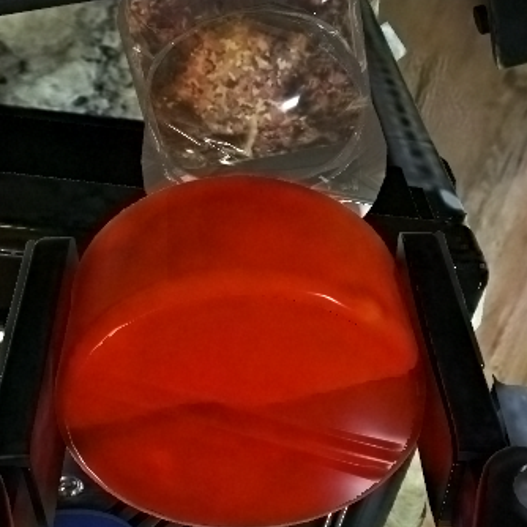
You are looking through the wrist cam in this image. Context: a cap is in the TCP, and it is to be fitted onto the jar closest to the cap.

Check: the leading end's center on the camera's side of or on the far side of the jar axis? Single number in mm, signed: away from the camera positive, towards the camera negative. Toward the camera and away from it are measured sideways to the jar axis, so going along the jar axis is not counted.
5
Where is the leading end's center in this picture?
[237, 306]
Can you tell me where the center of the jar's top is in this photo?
[263, 168]
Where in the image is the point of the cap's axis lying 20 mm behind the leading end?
[240, 410]
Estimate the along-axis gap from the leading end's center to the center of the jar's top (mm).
31 mm
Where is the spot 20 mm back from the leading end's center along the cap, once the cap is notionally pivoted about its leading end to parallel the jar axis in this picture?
[242, 410]
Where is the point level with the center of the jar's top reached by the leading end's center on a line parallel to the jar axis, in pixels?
[231, 190]
